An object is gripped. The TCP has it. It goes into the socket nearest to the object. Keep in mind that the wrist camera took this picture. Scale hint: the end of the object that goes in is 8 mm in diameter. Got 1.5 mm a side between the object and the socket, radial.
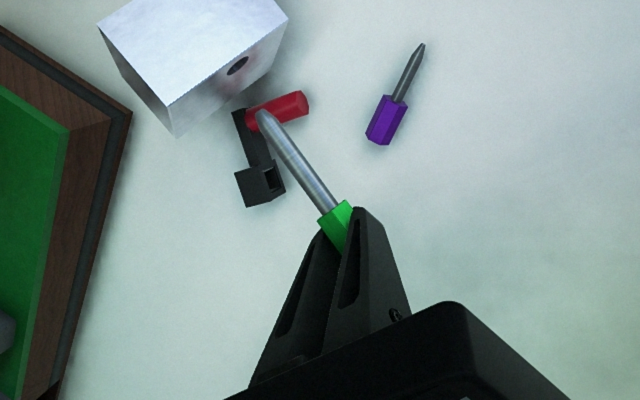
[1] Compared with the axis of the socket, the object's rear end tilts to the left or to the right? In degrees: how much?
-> Left, 4°
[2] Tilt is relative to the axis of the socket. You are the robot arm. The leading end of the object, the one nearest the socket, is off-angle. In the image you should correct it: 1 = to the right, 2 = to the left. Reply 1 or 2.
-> 2
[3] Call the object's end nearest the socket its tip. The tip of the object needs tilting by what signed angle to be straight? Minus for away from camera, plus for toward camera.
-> +5°
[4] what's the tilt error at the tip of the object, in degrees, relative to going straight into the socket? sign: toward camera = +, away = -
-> -5°
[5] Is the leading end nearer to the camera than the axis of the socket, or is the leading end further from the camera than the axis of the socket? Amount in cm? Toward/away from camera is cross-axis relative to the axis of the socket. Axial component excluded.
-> Nearer, 0.10 cm
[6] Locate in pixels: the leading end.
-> (259, 111)
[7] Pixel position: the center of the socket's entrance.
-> (237, 65)
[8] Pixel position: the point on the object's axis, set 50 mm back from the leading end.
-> (335, 215)
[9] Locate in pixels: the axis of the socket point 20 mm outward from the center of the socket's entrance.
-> (271, 106)
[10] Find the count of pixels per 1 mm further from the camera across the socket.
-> 0.7
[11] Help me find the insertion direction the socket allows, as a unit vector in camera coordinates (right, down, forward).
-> [-0.64, -0.76, -0.09]
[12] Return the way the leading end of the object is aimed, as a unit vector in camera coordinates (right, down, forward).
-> [-0.59, -0.81, 0.00]
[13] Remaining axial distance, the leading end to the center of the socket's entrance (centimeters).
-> 1.87 cm
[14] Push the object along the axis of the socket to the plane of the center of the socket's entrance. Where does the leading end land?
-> (227, 73)
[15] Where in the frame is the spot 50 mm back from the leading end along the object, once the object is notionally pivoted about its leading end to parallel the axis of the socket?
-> (340, 210)
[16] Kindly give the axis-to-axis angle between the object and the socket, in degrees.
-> 6°
